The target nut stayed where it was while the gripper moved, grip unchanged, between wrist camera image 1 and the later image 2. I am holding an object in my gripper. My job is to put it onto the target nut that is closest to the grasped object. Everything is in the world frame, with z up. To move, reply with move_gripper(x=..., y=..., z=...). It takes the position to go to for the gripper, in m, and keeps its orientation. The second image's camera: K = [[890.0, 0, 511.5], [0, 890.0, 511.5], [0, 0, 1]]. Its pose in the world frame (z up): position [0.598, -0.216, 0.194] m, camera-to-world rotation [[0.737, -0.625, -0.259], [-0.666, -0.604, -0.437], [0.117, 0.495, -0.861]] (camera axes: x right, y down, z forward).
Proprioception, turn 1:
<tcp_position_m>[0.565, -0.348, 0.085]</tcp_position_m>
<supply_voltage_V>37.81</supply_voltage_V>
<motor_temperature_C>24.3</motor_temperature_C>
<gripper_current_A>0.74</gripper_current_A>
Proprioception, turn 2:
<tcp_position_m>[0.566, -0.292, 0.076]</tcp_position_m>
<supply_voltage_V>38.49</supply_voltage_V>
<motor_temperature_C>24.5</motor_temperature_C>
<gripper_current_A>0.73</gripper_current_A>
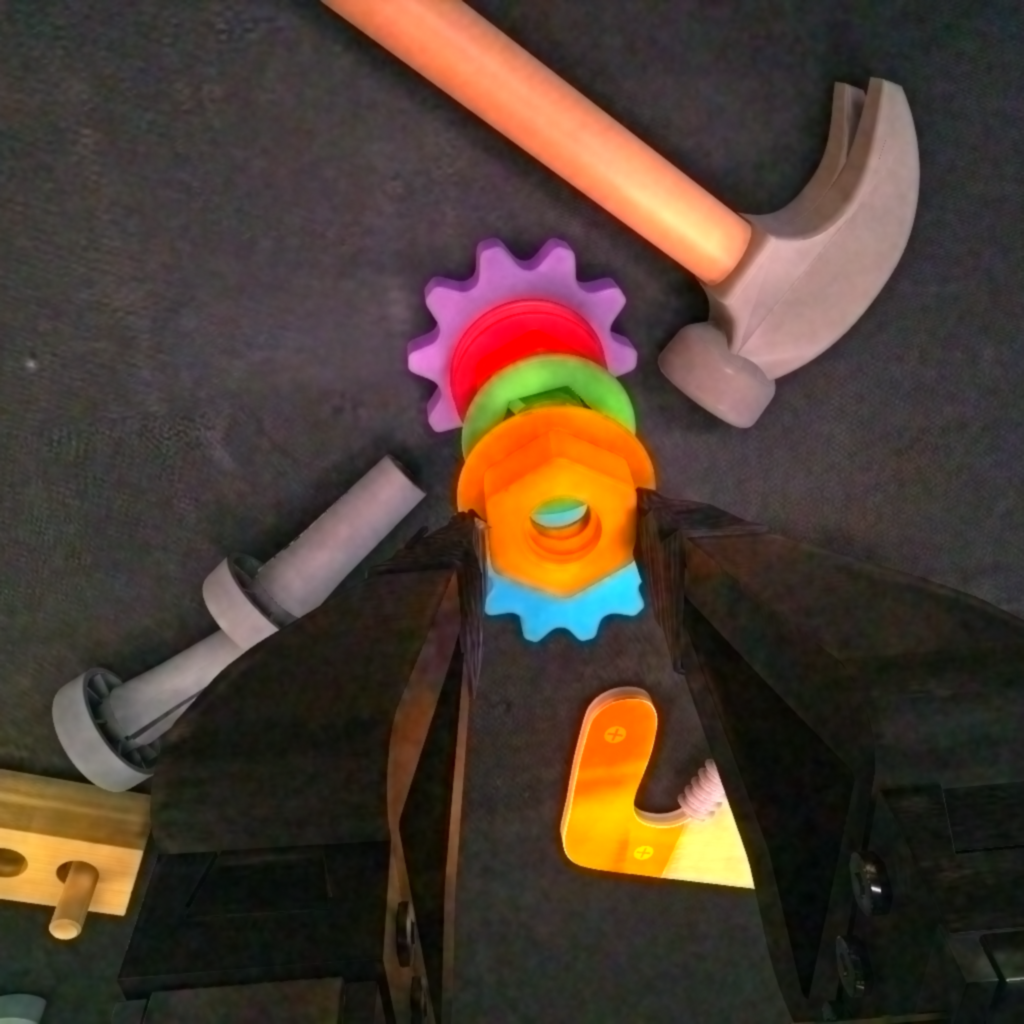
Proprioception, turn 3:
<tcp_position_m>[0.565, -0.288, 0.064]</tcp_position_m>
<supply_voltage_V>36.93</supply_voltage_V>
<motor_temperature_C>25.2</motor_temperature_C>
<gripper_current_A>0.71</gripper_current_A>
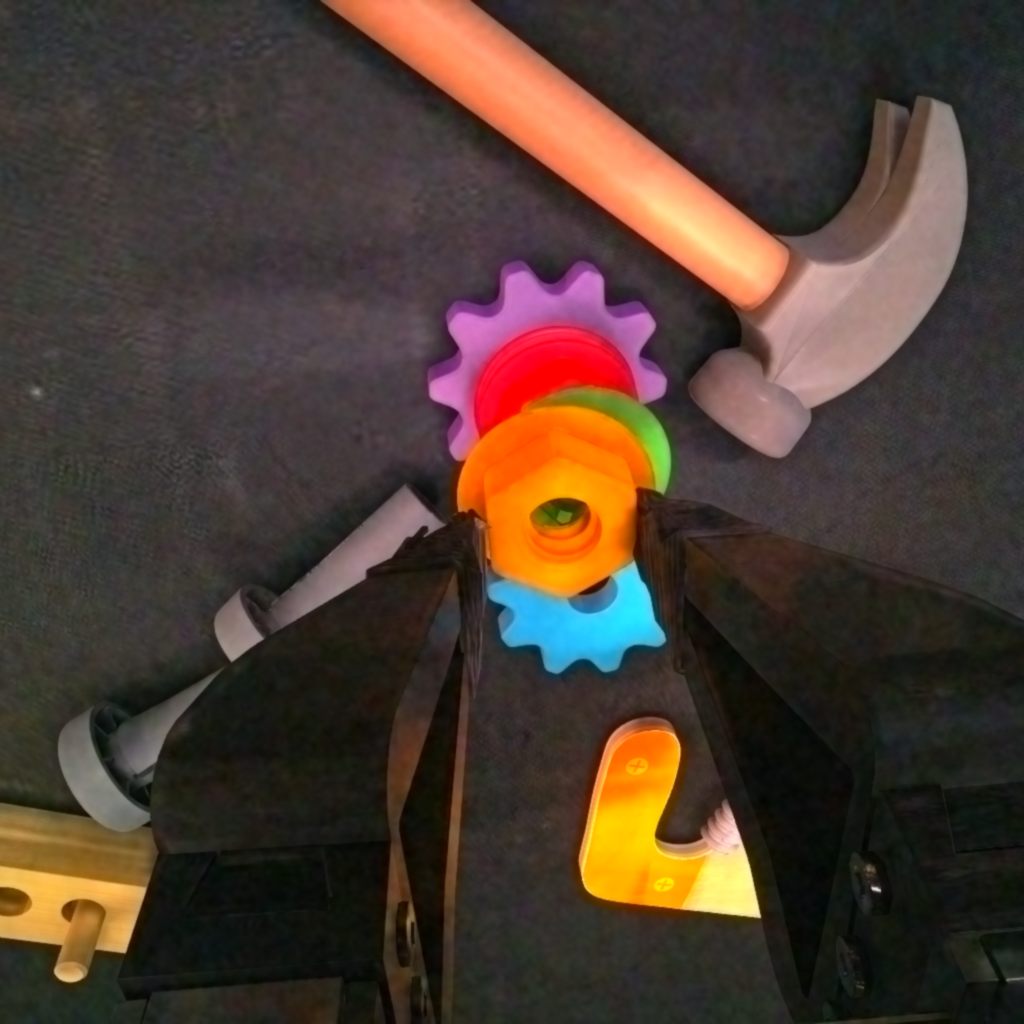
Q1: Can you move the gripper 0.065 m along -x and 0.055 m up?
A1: move_gripper(x=0.500, y=-0.288, z=0.119)

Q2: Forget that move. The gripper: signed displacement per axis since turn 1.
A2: [0.000, 0.060, -0.021]

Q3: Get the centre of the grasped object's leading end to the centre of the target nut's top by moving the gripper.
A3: move_gripper(x=0.568, y=-0.294, z=0.053)
